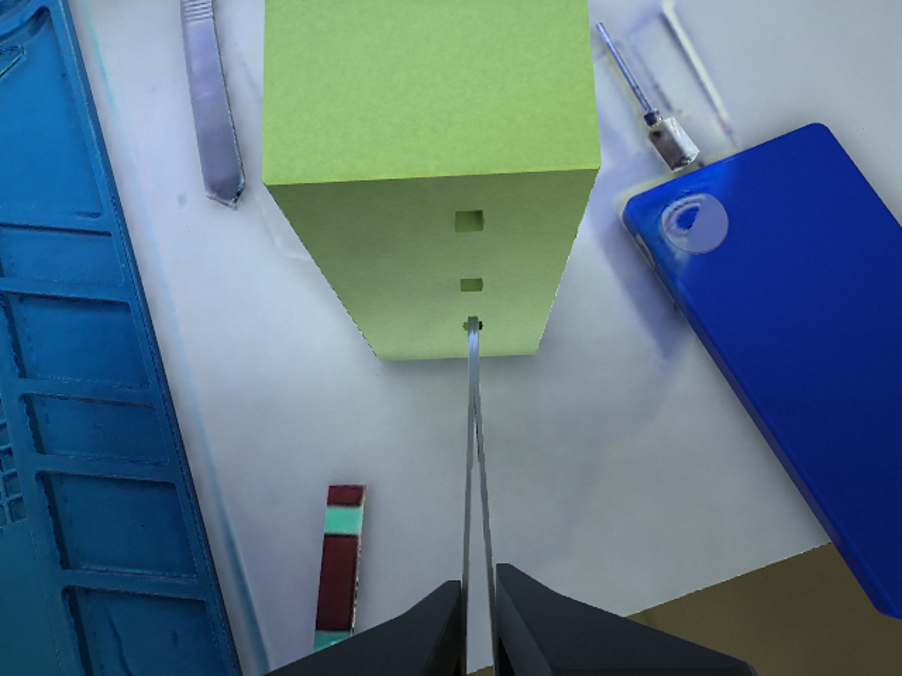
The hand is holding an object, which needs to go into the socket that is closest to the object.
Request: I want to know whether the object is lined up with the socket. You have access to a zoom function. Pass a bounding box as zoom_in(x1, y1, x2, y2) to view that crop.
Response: zoom_in(340, 220, 620, 500)
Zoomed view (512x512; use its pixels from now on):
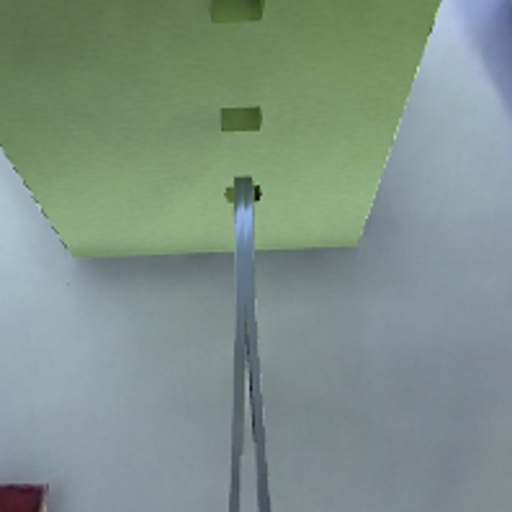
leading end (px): (243, 180)
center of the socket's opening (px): (240, 119)
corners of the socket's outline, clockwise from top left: (216, 108), (262, 106), (262, 130), (218, 132)
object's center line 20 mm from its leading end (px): (246, 346)
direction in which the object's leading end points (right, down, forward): [-0.01, -0.94, 0.35]
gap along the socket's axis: 8.0 mm
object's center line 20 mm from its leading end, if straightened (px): (250, 350)
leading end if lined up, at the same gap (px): (243, 184)
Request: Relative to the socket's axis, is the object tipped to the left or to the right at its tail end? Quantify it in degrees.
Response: left, 1 degree
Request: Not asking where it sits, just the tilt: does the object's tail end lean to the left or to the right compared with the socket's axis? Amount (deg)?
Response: left, 1 degree
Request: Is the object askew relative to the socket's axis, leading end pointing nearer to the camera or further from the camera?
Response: further
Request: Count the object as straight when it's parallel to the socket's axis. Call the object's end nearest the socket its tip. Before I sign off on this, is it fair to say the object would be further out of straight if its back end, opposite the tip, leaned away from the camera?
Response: No
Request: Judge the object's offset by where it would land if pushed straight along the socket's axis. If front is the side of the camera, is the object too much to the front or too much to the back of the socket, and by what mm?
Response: Too much to the front, 1.8 mm.
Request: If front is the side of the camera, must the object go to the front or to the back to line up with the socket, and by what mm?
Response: To the back, 1.8 mm.
